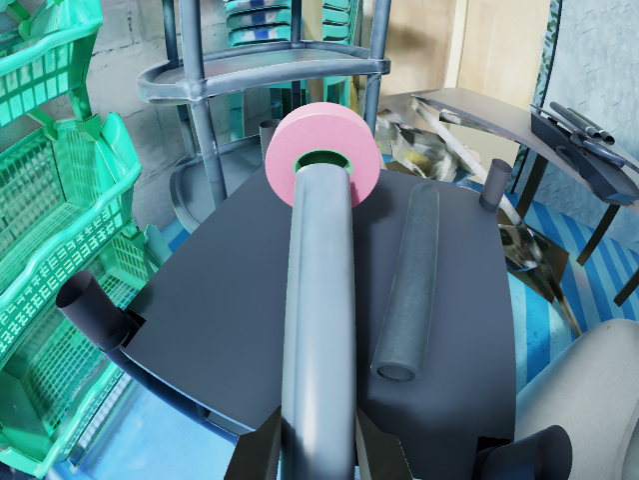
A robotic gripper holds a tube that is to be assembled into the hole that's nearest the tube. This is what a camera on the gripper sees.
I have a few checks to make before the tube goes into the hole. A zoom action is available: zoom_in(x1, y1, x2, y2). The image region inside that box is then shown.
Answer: zoom_in(220, 70, 490, 340)
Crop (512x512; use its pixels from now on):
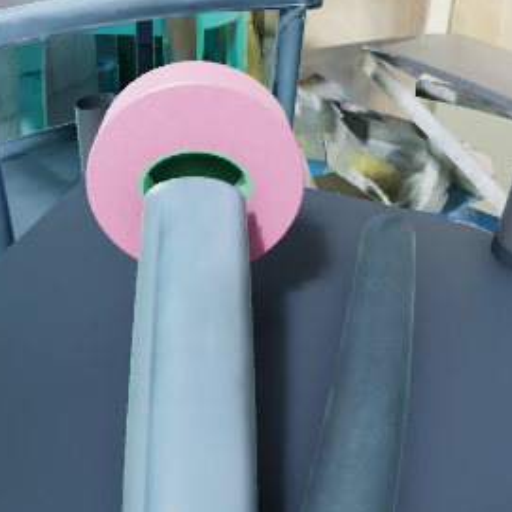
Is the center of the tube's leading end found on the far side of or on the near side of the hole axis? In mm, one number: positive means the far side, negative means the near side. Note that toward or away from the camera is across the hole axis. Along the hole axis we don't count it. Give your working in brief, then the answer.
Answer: Leading end at (195,202), hole at (195,187)
Gap along the axis ≈ 6.5 mm
Pushed straight in, it lands at (195,192)
Its miss has a component of 5.0 px to the far side
Scale that way ≈ 2.63 px/mm
Offset = 5.0 / 2.63 = 1.9 mm
=> 1.9
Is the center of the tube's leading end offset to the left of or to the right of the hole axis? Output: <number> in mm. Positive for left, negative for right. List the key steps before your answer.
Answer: Leading end at (195,202), hole at (195,187)
Gap along the axis ≈ 6.5 mm
Pushed straight in, it lands at (195,192)
Its miss has a component of 0.3 px left
Scale that way ≈ 3.0 px/mm
Offset = 0.3 / 3.0 = 0.1 mm
=> 0.1
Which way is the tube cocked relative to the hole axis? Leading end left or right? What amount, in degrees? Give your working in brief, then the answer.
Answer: Leading end at (195,202)
50 mm back along its center line: (192,339)
If it were straight, that would be at (194,300)
The difference has a component of 0.9 px left
At about 3.81 px/mm, that's 0.9 / 3.81 = 0.2 mm
Its back end leans asin(0.2 / 50) = 0° that way
=> 0°
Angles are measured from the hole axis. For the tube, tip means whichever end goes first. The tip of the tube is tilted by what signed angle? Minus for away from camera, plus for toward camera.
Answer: +19°
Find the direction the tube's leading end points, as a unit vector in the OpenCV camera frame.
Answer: [0.02, -0.87, 0.49]
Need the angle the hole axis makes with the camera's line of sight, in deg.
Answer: 28°
